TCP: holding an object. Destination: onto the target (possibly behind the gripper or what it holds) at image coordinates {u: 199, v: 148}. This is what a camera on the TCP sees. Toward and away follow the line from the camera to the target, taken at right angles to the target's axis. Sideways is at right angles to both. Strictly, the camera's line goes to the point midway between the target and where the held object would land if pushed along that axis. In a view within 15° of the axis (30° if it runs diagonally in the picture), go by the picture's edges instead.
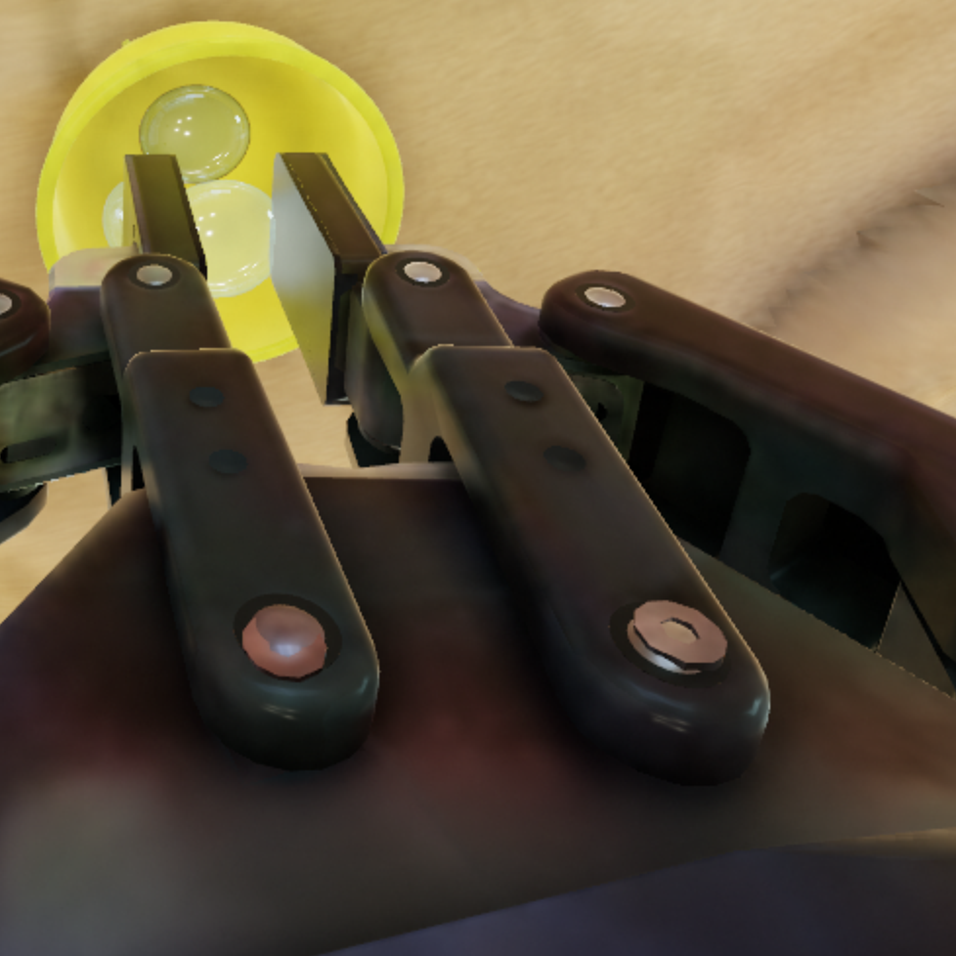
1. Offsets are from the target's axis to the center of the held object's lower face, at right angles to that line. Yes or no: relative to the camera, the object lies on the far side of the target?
Yes

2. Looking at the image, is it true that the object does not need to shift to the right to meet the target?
No

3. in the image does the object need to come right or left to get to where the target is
right

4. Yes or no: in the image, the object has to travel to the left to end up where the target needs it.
No
